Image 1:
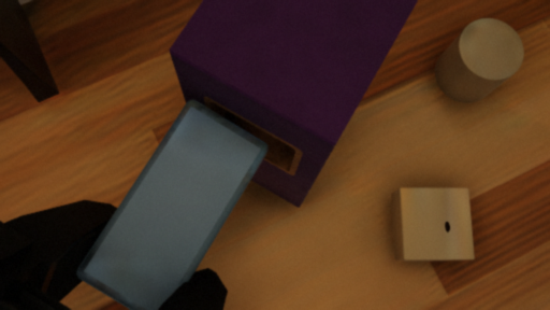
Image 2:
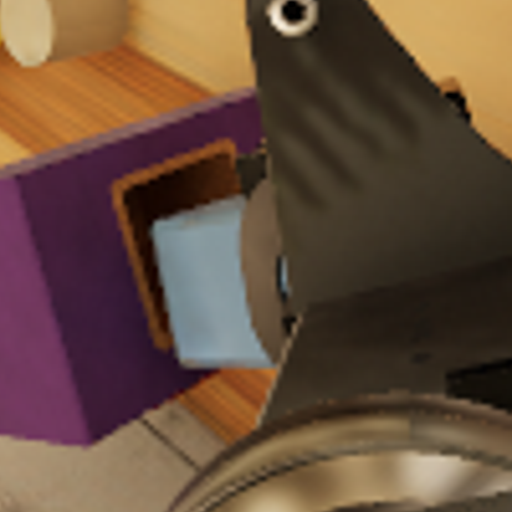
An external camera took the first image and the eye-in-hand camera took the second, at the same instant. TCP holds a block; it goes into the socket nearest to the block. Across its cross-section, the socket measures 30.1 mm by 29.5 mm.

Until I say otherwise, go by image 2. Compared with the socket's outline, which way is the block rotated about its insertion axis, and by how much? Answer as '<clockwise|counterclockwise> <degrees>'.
clockwise 6

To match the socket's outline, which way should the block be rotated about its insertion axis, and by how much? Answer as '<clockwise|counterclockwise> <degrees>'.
counterclockwise 6

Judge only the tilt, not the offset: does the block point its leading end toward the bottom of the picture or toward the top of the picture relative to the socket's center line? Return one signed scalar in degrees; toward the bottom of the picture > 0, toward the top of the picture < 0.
0

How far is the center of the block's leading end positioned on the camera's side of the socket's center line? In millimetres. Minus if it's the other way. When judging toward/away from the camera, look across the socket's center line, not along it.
-1.7

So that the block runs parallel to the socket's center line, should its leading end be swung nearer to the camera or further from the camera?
further

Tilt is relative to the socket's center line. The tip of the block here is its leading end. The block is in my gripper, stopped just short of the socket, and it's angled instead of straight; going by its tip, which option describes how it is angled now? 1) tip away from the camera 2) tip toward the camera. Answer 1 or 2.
2

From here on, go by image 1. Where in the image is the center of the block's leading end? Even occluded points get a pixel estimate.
(229, 129)

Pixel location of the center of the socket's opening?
(252, 139)

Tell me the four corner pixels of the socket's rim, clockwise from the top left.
(209, 100), (296, 149), (288, 172), (215, 129)

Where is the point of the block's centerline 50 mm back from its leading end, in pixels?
(143, 267)

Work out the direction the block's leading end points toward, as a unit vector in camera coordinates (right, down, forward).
[0.51, -0.84, 0.18]

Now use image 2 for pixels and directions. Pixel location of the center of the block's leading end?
(209, 276)

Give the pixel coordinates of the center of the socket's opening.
(197, 239)

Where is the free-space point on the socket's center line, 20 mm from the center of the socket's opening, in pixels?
(267, 232)

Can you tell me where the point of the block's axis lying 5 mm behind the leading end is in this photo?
(227, 275)

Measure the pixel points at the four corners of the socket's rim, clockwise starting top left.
(120, 190), (228, 148), (266, 282), (162, 339)

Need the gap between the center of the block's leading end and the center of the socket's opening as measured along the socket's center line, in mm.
1.1 mm

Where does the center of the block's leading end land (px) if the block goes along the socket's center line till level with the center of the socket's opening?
(206, 276)

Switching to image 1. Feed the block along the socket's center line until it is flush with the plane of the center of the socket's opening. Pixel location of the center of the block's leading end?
(231, 126)
